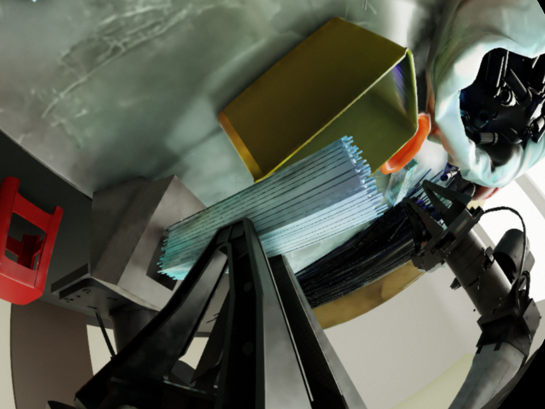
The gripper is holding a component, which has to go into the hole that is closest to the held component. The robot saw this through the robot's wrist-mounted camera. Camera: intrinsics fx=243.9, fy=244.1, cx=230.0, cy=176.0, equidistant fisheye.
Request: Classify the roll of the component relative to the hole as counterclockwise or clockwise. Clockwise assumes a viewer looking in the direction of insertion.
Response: counterclockwise
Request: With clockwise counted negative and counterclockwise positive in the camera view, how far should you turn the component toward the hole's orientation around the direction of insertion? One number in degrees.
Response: -5.3°
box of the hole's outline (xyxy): [143, 227, 190, 291]
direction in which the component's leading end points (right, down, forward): [-0.75, 0.44, 0.49]
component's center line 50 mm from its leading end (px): (251, 224)
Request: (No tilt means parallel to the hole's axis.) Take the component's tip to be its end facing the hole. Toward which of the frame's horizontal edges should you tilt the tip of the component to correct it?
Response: Toward the top edge
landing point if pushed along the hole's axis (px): (167, 256)
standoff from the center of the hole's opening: 4.1 mm
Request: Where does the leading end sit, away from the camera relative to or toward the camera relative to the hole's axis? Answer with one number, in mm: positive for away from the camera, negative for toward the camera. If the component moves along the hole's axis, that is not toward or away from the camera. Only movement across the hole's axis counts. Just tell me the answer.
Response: -0.8
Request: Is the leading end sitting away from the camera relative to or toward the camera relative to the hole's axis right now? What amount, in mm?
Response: toward, 0.8 mm
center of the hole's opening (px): (169, 259)
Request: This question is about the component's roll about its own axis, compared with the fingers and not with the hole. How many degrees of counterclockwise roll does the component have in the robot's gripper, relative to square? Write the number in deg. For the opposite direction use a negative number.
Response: 4.8
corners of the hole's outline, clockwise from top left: (165, 227), (190, 247), (173, 291), (143, 273)
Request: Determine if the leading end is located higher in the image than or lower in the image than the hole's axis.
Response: higher
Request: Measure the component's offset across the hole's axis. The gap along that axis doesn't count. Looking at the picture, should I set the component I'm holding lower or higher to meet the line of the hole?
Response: lower
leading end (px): (172, 256)
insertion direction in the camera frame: [-0.79, 0.21, 0.58]
